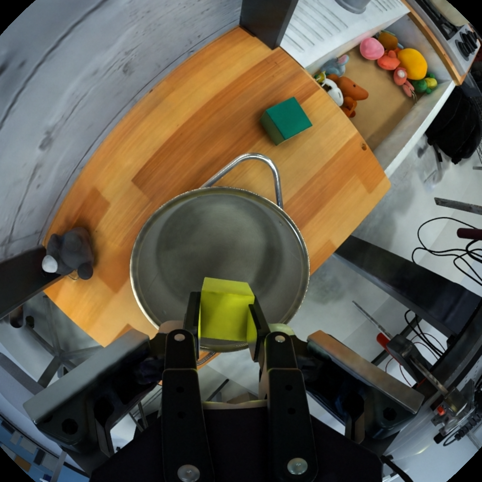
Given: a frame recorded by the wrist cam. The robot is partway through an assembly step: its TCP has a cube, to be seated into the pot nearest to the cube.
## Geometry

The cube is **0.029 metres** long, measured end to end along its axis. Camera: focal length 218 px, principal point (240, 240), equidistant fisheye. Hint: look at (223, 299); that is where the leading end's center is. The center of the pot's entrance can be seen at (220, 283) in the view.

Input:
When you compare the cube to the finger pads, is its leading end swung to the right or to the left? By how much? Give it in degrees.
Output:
0.0°

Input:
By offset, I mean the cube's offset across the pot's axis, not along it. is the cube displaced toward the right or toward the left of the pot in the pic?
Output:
toward the right

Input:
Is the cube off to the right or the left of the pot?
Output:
It's off to the right.

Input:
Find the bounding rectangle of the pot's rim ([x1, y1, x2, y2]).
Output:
[133, 190, 306, 350]

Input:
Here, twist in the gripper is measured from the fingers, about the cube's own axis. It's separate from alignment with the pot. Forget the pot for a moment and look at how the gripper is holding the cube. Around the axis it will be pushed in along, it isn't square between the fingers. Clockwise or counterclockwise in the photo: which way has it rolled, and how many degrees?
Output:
clockwise, 5.8 degrees

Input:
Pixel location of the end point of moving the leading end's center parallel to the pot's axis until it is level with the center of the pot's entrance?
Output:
(223, 296)

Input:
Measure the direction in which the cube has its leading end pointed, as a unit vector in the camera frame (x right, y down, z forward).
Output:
[-0.11, -0.08, 0.99]

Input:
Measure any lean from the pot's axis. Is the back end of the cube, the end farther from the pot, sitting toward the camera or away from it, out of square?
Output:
Toward the camera

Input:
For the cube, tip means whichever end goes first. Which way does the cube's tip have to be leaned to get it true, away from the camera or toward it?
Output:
Toward

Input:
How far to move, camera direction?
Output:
10 mm toward the camera.

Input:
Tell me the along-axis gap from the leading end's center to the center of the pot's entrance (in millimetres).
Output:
5

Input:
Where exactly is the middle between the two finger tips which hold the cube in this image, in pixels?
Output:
(222, 307)

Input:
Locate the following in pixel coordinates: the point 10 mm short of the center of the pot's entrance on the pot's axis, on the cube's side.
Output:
(220, 290)

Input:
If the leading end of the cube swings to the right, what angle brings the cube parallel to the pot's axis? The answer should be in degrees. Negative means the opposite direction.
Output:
+0.5
